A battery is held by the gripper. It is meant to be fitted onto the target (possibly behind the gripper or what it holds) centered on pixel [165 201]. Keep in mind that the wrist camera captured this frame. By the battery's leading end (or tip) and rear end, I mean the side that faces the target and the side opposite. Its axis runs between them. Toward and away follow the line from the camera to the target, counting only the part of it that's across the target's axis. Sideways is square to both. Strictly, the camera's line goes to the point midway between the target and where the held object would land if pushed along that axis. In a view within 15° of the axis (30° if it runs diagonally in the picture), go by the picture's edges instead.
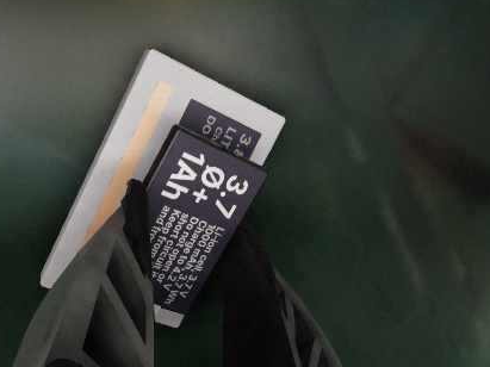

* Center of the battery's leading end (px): [178, 222]
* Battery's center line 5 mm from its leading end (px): [183, 229]
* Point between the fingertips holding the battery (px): [179, 220]
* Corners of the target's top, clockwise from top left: [150, 45], [289, 118], [178, 330], [37, 286]
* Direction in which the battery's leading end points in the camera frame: [-0.33, -0.35, 0.88]
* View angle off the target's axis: 22 deg
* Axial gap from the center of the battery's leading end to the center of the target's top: 19.1 mm
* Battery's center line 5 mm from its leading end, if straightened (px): [181, 228]
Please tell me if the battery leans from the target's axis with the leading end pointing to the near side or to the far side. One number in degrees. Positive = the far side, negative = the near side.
-7
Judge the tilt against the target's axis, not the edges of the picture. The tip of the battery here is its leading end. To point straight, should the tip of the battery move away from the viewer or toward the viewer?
away
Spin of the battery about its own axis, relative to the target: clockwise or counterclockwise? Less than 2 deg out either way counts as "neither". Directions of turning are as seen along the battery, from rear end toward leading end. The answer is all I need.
neither
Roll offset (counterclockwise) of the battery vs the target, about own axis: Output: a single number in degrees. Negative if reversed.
-1
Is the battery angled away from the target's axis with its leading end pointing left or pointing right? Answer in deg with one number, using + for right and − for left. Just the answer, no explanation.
-1
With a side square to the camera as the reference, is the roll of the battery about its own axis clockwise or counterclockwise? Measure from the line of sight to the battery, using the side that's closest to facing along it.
Counterclockwise
